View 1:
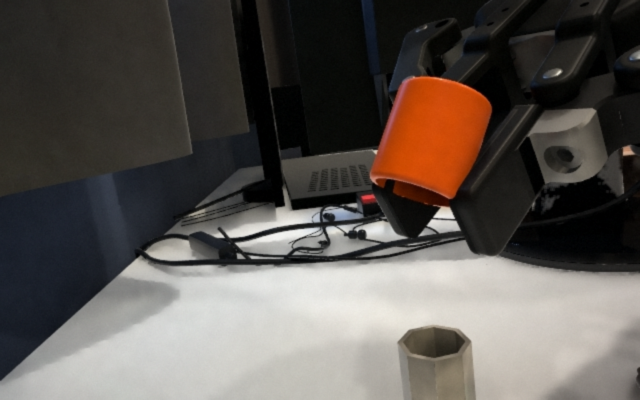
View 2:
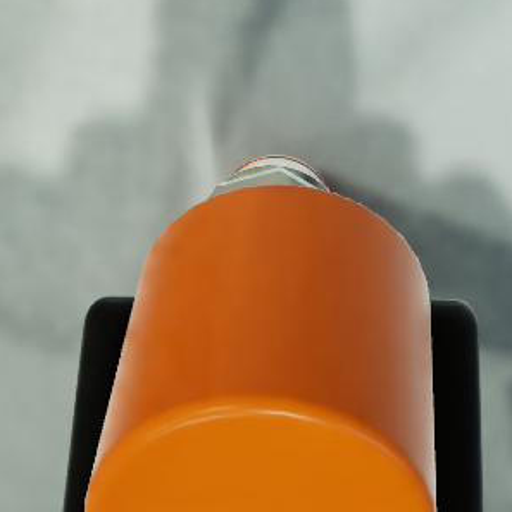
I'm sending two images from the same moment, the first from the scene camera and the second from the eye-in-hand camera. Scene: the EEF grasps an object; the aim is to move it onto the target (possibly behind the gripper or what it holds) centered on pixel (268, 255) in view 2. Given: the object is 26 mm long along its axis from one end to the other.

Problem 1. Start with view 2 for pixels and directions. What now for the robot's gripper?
Tilt the object's rear end 3 degrees right and 32 degrees up in the image, pivoting on its leading end. Move the object 2.2 mm left. Then slide it straight on.
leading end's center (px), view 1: (414,192)
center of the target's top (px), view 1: (433,341)
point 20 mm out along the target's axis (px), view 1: (426,271)
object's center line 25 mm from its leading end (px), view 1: (443,102)
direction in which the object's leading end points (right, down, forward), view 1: [-0.33, 0.94, -0.11]
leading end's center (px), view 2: (284,298)
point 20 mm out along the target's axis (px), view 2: (264,271)
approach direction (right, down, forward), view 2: [-0.04, 0.01, 1.00]
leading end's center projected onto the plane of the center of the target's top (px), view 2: (288,261)
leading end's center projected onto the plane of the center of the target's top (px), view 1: (428,338)
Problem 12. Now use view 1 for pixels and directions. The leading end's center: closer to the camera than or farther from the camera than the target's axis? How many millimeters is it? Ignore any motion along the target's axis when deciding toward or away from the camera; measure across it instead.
farther, 1.9 mm
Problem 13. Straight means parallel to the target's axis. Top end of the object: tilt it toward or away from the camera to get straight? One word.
toward
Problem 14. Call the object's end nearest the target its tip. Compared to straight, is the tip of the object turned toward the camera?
Yes
